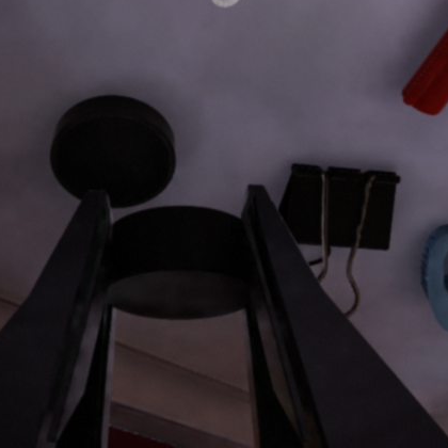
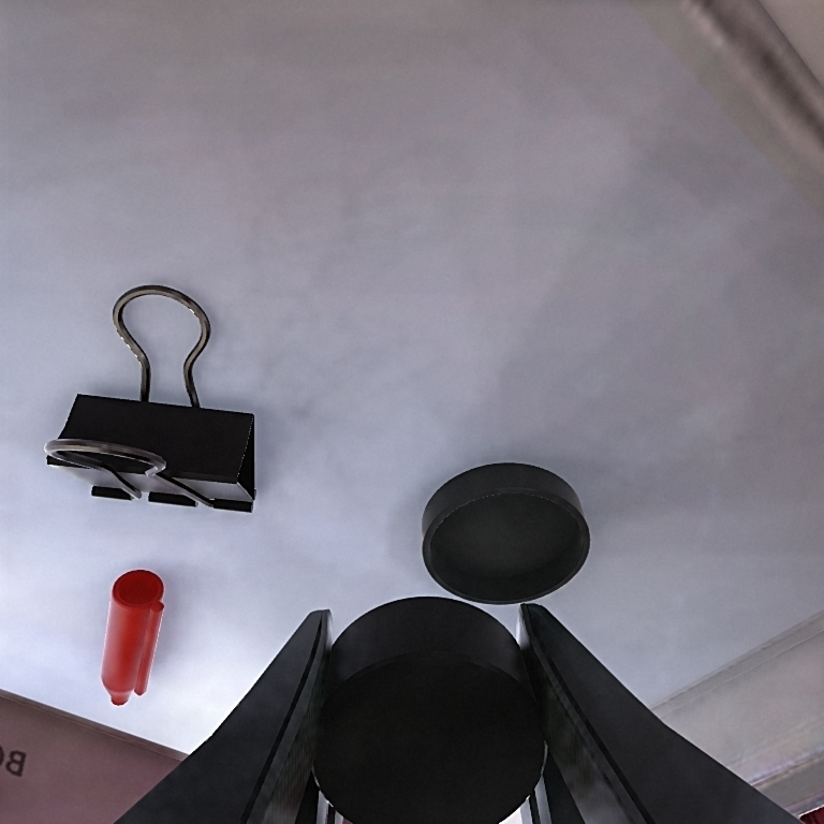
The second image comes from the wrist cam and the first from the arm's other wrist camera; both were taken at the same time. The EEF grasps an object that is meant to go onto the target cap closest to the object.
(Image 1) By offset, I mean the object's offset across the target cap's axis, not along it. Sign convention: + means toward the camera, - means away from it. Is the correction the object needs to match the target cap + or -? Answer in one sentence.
The correction is -.
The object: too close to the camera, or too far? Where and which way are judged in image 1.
Too close
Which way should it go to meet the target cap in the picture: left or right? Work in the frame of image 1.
Left
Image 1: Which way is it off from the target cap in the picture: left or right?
Right
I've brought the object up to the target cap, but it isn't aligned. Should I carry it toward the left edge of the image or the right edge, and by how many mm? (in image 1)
The left edge, 15.5 mm
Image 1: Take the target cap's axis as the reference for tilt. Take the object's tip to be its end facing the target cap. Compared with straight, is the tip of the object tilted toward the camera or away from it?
The tip is tilted 18° toward the camera.
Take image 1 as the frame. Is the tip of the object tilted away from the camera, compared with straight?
No
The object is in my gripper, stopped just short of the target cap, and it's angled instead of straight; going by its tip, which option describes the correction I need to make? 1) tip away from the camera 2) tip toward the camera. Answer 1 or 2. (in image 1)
1
